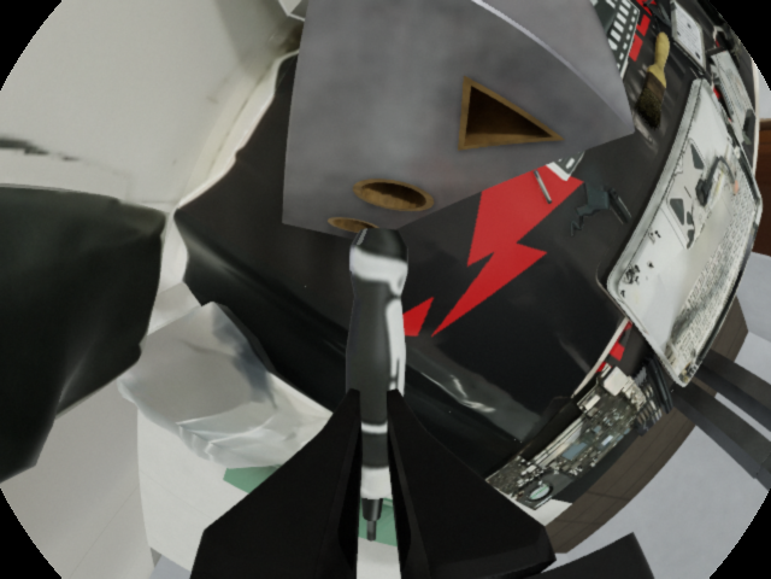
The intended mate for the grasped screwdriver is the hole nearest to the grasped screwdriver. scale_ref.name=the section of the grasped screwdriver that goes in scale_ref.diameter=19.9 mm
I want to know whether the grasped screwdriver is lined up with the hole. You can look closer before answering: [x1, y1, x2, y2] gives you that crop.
[170, 150, 490, 470]
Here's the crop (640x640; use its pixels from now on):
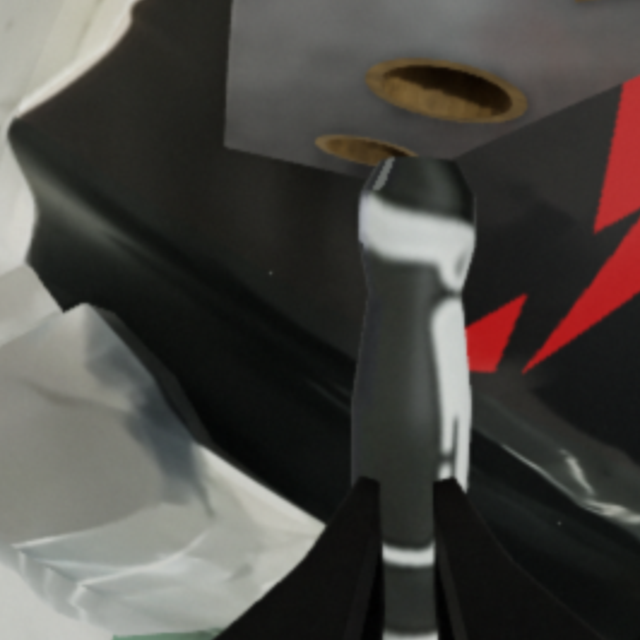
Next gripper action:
Swing the grasped screwdriver's tail end 8.7 deg left and 4.1 deg to the near side, pivoting on its leading end. Move the grasped screwdriver 2.2 mm right and 7.1 mm to the near side. Then guide it straight in.
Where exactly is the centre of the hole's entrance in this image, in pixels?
x=445, y=93
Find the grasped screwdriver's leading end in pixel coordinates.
x=419, y=163
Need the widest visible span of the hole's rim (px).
135
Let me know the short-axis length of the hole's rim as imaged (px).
47
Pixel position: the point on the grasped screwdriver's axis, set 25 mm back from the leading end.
x=414, y=308
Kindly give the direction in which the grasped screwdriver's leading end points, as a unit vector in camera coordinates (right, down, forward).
[0.03, -1.00, -0.03]
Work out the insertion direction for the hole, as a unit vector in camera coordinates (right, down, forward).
[0.18, -0.98, 0.05]
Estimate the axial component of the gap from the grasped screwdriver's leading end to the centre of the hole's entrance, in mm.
10.9
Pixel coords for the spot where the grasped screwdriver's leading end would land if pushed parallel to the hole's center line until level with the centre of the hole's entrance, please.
x=430, y=105
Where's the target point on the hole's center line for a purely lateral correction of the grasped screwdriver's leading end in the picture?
x=433, y=155
